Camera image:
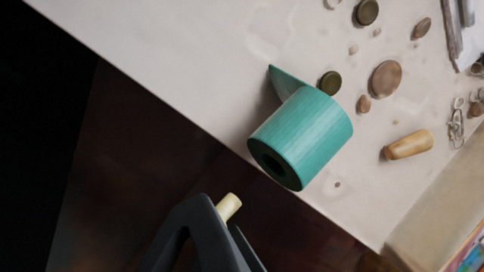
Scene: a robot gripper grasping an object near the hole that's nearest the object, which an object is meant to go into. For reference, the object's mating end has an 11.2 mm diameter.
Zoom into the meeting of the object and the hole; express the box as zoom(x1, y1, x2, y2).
zoom(190, 120, 300, 230)
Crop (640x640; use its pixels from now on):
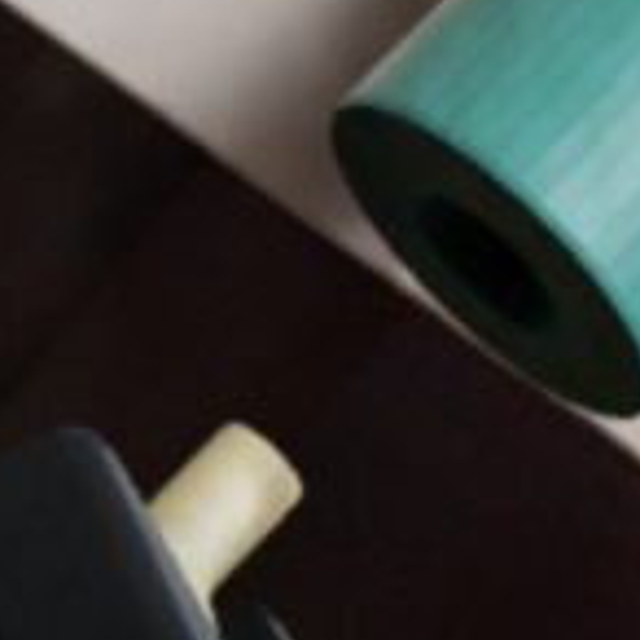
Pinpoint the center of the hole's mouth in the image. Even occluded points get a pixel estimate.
(486, 264)
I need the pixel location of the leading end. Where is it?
(268, 455)
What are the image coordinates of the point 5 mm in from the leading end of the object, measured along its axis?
(214, 511)
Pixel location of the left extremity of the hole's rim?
(418, 197)
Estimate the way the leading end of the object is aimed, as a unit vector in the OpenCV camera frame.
[0.68, -0.66, 0.33]
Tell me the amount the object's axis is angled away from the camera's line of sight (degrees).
77°
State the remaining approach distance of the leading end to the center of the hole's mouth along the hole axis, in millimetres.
18 mm
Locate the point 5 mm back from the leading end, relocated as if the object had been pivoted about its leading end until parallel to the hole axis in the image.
(214, 511)
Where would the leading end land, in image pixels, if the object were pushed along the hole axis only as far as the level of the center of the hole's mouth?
(456, 261)
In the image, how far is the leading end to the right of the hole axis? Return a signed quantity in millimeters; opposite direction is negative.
-2
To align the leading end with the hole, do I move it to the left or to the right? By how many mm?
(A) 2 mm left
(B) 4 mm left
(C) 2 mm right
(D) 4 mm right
C
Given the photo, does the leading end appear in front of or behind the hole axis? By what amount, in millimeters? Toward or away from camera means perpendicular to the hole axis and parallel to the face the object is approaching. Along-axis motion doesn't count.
Behind, 4 mm
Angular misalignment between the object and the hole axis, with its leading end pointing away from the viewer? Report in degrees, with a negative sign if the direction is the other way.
1
